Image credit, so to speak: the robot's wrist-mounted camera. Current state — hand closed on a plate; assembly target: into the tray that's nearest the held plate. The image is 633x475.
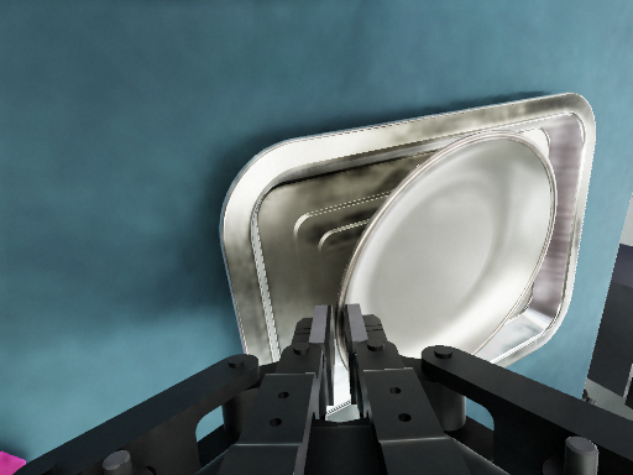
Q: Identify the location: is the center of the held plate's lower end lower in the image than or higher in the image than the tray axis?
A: higher
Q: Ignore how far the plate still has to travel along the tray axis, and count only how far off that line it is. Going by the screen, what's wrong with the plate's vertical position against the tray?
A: It's high
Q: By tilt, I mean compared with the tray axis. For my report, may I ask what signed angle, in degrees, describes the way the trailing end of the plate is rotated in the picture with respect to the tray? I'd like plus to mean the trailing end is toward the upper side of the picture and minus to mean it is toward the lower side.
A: -7°
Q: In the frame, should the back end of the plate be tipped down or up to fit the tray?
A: up
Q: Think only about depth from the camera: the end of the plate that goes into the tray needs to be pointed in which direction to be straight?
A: Away from the camera
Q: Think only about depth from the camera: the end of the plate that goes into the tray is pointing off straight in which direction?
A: Toward the camera
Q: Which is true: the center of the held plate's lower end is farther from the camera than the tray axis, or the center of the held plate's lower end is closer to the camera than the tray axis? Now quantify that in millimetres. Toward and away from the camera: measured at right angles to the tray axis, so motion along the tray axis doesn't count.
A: closer, 31.6 mm
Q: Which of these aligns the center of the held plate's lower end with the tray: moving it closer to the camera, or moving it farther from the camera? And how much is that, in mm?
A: farther, 31.6 mm
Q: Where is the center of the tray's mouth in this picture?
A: [454, 278]
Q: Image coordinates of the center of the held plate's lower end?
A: [437, 263]
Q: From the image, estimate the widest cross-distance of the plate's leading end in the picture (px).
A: 193 px
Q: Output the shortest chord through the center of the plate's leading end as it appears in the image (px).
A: 115 px
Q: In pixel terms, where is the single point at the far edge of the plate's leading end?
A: [483, 284]
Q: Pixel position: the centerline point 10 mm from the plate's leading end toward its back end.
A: [452, 273]
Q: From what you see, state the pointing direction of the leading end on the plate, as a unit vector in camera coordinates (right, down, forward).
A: [-0.48, -0.41, 0.78]
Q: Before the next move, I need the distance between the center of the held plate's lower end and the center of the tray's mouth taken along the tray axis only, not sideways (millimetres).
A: 11.7 mm
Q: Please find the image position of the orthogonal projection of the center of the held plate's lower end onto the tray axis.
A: [470, 285]
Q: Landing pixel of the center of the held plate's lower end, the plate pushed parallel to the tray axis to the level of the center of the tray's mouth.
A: [421, 256]
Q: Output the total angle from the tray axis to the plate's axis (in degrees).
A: 9 degrees
